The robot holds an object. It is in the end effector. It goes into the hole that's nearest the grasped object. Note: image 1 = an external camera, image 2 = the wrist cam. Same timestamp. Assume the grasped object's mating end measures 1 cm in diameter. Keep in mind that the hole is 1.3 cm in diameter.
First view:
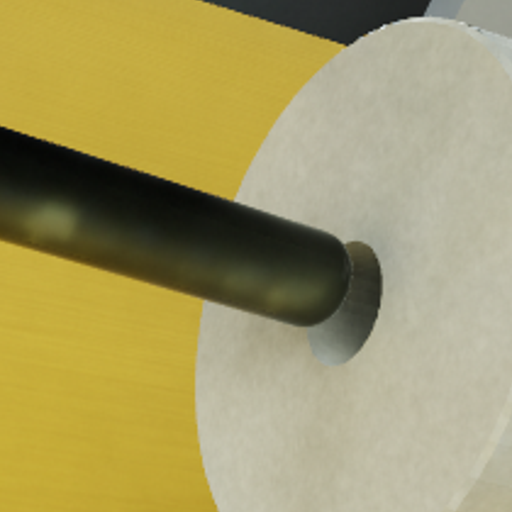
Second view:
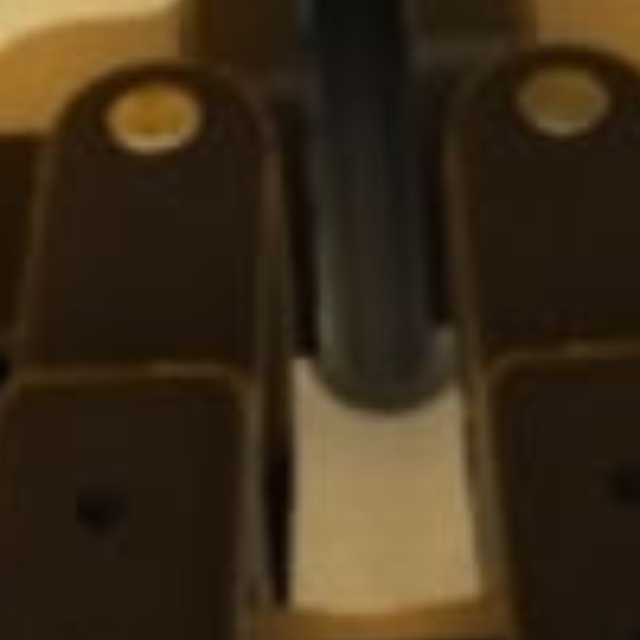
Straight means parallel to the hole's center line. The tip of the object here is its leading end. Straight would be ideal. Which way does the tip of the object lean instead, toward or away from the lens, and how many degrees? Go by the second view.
Away from the lens, 4°
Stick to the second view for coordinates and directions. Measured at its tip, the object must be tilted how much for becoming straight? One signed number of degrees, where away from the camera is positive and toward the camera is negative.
-4°
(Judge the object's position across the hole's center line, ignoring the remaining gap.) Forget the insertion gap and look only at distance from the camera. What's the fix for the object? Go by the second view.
Move it away from the camera.
